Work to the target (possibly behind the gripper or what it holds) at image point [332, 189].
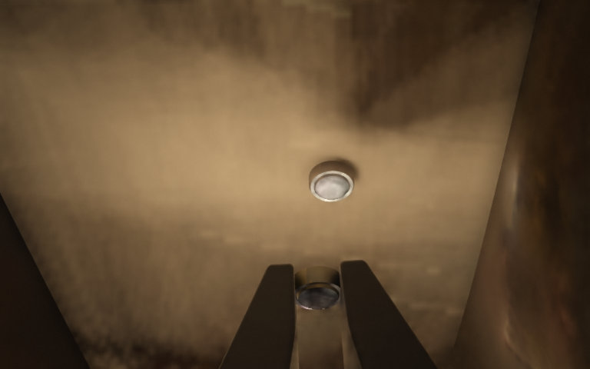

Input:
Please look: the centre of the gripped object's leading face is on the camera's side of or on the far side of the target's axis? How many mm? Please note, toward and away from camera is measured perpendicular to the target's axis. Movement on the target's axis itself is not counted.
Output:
Camera's side, 2 mm
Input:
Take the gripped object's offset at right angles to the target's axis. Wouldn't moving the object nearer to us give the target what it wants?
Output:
No
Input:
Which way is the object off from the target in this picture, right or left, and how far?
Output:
Left, 4 mm
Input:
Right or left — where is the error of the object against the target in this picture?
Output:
Left
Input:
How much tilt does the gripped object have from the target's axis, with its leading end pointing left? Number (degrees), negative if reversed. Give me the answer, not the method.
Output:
+1.0
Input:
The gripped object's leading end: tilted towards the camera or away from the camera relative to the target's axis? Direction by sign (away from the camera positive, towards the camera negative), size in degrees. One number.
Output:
-4.2
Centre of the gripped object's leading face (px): (316, 280)
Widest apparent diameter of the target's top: 45 px
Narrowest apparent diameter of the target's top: 32 px
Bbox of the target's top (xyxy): [309, 172, 354, 204]
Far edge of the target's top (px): (332, 204)
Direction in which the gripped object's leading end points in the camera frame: [-0.03, -0.74, 0.67]
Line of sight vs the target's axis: 44.4 degrees
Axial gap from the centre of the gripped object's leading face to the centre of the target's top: 23 mm
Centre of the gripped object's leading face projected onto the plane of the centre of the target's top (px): (312, 181)
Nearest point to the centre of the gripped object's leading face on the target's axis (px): (339, 287)
